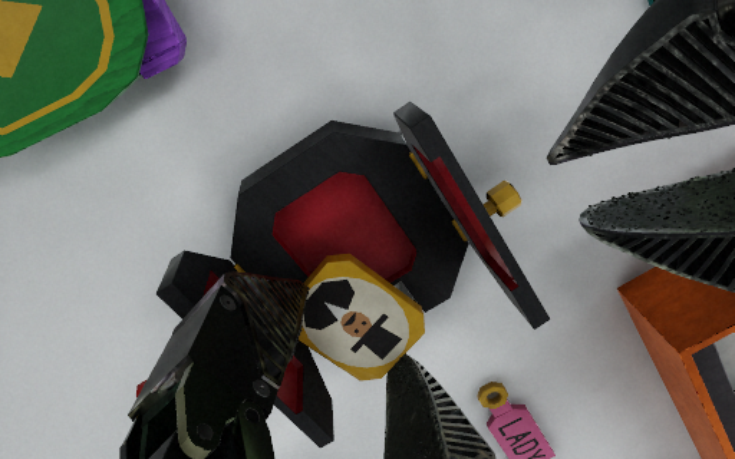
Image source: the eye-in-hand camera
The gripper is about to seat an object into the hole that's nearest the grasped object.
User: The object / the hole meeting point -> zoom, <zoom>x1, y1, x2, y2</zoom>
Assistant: <zoom>150, 49, 560, 459</zoom>
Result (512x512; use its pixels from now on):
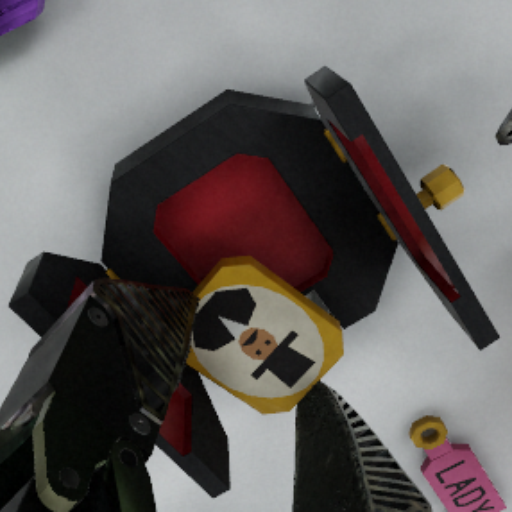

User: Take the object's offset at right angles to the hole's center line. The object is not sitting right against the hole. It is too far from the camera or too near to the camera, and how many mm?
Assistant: Too far from the camera, by 29.4 mm.

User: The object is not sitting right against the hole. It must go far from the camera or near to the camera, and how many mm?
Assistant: Near to the camera, by 29.4 mm.

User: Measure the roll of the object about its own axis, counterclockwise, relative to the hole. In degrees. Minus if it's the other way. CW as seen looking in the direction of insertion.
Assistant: 17

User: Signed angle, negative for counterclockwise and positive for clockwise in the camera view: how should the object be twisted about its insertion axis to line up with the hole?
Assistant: 17°

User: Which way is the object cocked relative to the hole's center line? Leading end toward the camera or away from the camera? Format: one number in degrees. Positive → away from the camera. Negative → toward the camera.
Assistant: 8

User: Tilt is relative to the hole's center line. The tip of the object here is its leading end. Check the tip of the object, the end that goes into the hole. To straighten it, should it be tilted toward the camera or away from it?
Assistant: Toward the camera

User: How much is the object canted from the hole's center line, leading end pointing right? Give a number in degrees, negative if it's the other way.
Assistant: 2

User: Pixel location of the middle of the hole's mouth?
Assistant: [246, 243]

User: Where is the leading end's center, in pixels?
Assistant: [256, 331]

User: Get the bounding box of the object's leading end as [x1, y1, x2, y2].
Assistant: [157, 243, 353, 412]

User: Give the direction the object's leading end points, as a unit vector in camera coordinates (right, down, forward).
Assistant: [-0.07, -0.34, 0.94]

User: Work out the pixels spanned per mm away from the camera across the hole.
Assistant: 2.9

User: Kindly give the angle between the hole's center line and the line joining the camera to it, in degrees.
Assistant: 29 degrees

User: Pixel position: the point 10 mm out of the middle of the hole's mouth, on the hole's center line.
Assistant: [248, 260]

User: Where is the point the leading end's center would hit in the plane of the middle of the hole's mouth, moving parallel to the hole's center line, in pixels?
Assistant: [254, 323]
